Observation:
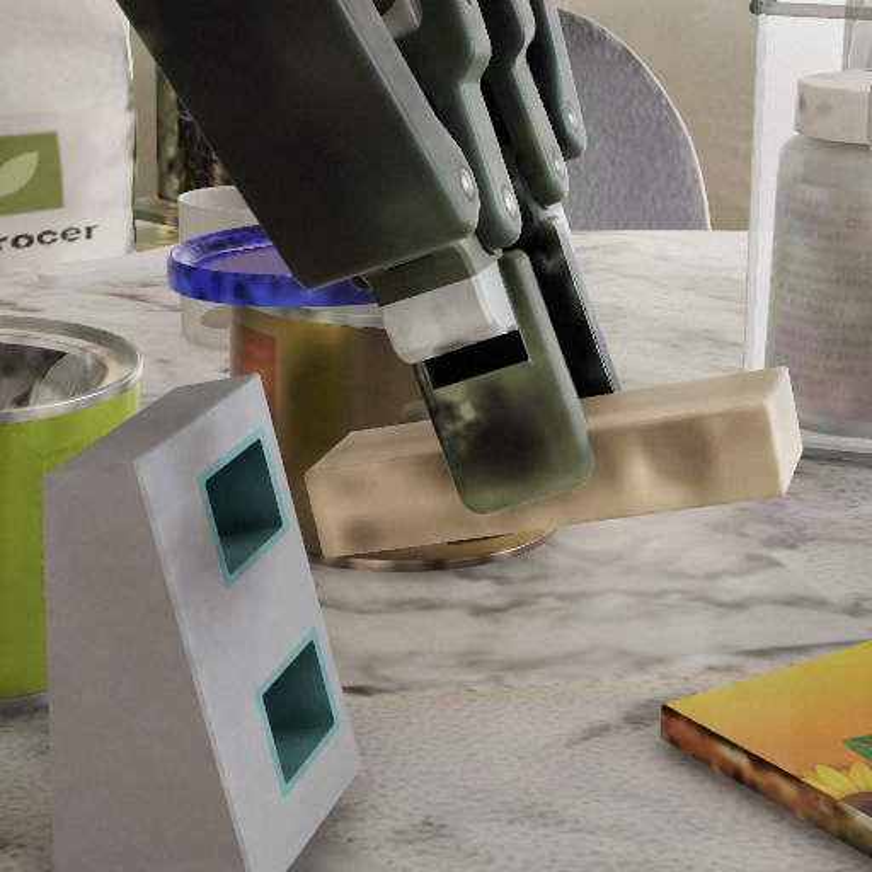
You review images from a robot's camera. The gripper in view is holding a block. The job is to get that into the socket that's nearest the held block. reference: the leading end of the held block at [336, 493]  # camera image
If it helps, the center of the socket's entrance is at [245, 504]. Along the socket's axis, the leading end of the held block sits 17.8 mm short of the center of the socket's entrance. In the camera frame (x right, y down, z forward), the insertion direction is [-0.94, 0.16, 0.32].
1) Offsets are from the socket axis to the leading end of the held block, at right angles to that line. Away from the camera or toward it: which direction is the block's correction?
Away from the camera.
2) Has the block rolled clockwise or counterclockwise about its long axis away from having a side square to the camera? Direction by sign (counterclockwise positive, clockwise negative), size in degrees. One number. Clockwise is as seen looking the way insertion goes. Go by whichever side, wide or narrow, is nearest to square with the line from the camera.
+14
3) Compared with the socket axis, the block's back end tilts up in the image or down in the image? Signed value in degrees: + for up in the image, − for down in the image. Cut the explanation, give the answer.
-1
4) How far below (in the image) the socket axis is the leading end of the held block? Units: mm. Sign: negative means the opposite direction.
+0.6
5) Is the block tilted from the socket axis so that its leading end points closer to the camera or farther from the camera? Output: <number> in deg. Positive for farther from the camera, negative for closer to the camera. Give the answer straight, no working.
0
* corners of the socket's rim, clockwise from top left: [204, 481], [260, 437], [283, 525], [229, 576]
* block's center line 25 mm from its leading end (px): [478, 473]
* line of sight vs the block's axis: 69°
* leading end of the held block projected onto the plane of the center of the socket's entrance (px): [238, 509]
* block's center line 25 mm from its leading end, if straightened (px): [478, 470]
